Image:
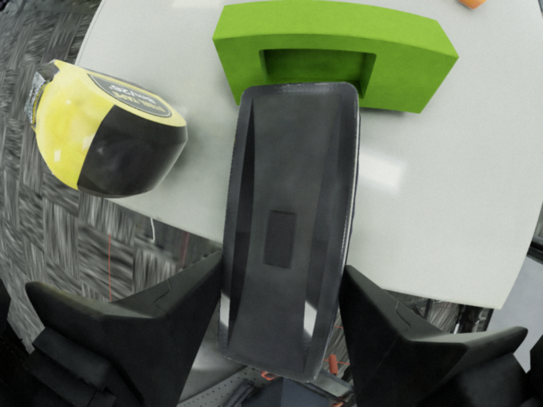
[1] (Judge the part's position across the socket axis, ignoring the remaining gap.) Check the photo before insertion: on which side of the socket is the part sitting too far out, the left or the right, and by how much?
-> The left, 5.9 mm

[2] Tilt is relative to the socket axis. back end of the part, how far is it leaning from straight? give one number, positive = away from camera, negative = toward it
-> +14°

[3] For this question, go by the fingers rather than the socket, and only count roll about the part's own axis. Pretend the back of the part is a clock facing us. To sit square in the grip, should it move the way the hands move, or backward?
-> It should move the way the hands move, 19°.

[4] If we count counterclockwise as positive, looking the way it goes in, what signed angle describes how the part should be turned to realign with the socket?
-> -14°

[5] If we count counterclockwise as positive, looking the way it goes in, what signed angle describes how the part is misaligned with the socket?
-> 14°

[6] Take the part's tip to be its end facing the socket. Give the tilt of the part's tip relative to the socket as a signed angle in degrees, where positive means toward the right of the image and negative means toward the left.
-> +6°

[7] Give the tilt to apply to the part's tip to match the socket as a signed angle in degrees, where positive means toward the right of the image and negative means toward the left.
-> -6°

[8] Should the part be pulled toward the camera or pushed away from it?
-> pulled

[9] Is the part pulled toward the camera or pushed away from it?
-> pushed

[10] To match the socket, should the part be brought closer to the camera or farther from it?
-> Closer
